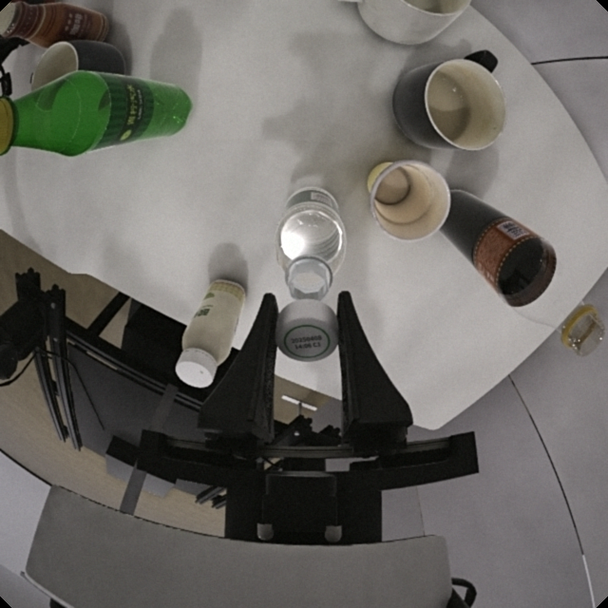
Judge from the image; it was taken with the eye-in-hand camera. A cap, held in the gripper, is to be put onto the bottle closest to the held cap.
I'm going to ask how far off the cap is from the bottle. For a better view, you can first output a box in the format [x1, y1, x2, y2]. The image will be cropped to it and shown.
[250, 230, 390, 370]
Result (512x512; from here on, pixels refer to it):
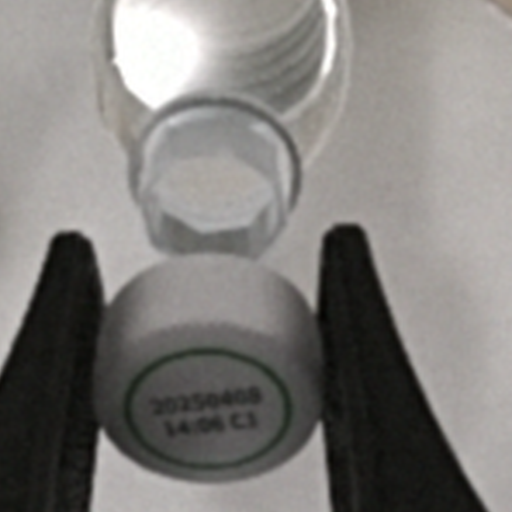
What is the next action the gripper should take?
Swing the cap's tail end 2.9° toward the camera, pivoting on its leading end. Then slide it straight on.
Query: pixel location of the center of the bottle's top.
[213, 213]
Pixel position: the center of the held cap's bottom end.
[209, 341]
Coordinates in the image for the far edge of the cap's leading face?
[206, 419]
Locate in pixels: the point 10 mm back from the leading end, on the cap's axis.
[208, 390]
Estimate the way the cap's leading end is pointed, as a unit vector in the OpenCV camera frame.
[0.03, -0.60, 0.80]
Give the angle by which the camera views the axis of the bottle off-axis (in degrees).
31.1
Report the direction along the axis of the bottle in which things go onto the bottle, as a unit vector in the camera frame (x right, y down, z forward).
[0.03, -0.56, 0.83]
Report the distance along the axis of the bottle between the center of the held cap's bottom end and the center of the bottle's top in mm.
34.2 mm
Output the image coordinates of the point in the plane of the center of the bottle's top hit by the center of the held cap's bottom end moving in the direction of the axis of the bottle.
[214, 214]
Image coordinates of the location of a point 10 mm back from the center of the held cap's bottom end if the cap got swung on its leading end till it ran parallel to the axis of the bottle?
[208, 387]
